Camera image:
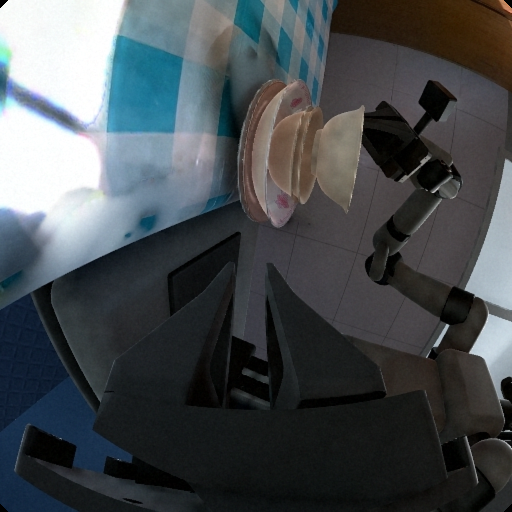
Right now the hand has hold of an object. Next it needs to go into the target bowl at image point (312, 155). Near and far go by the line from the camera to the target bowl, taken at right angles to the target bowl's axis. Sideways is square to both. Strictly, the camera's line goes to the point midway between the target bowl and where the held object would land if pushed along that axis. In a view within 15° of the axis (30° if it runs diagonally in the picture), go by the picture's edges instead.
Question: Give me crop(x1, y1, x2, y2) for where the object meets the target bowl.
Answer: crop(220, 40, 400, 220)
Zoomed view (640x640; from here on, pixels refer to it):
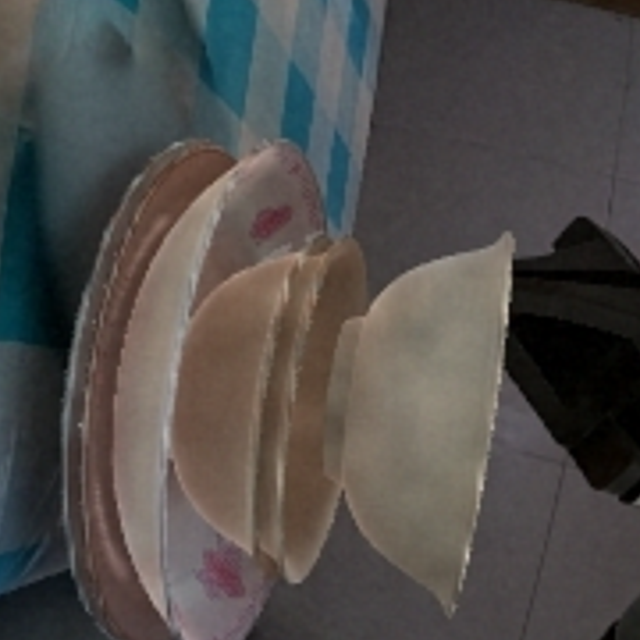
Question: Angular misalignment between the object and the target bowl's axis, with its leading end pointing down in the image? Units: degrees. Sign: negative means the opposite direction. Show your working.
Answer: Leading end at (338, 398)
30 mm back along its center line: (439, 416)
If it were straight, that would be at (438, 420)
The difference has a component of 3.9 px up in the image
At about 3.37 px/mm, that's 3.9 / 3.37 = 1.2 mm
Its back end leans asin(1.2 / 30) = 2° that way, so its leading end points down in the image
So: 2
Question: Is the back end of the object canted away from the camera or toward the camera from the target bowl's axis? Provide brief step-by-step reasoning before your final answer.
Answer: If it were straight, the object would be seen about 80° from end-on
It's seen about 82° from end-on
Its back end leans 82 - 80 = 2° away from the camera, so its leading end points toward the camera
So: Away
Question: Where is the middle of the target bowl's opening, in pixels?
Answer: (329, 409)
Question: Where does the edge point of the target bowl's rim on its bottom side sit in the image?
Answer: (300, 567)
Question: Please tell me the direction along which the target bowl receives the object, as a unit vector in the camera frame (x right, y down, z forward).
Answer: [-0.91, -0.28, 0.31]
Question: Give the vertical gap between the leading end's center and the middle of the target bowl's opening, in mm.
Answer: 6.2
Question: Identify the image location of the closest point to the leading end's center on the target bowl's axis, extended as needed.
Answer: (348, 413)
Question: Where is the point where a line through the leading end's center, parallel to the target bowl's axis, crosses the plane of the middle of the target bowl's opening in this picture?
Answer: (318, 394)
